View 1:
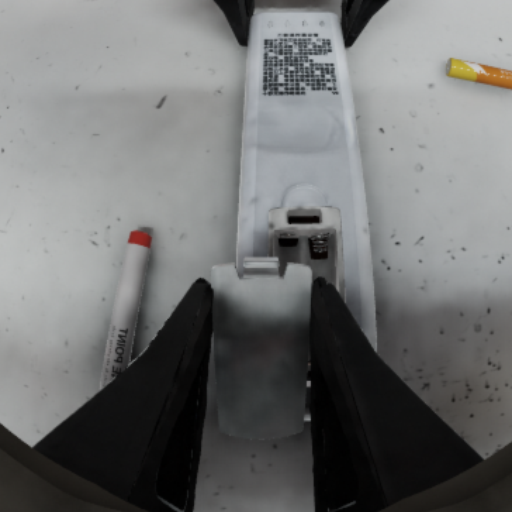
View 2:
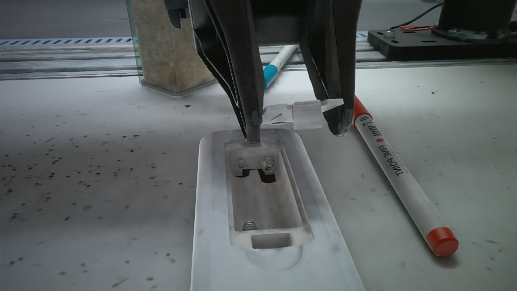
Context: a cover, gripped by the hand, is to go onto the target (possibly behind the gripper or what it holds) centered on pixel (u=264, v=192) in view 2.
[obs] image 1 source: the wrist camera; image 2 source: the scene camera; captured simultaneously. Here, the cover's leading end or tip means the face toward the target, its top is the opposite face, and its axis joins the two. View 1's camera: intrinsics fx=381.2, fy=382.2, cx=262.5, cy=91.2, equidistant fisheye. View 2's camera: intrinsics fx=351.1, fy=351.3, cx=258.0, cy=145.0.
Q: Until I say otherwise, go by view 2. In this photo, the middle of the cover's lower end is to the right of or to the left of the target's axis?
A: Right
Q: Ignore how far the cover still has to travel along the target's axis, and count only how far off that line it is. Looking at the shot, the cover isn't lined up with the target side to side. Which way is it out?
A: Right
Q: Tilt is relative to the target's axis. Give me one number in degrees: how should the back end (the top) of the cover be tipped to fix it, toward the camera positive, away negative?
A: +30°
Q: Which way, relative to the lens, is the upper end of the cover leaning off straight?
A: Away from the lens
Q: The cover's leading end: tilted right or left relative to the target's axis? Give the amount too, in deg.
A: 9 degrees right
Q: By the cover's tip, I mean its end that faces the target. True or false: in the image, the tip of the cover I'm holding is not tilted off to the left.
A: True
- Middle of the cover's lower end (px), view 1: (260, 259)
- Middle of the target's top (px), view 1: (304, 278)
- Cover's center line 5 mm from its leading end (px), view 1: (261, 266)
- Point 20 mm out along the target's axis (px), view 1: (309, 268)
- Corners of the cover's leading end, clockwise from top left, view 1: (244, 255), (277, 255), (277, 263), (244, 263)
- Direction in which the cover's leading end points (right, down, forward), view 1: [-0.02, 0.09, 1.00]
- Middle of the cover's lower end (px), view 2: (308, 129)
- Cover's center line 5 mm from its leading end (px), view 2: (306, 113)
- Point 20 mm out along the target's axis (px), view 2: (265, 143)
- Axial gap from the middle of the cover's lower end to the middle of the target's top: 2.5 cm
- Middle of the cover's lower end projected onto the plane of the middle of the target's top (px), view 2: (302, 192)
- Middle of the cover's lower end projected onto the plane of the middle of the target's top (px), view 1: (263, 273)
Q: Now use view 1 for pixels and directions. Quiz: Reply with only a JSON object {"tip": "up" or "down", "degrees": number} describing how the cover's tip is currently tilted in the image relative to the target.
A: {"tip": "up", "degrees": 31}
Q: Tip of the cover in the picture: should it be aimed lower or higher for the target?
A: lower
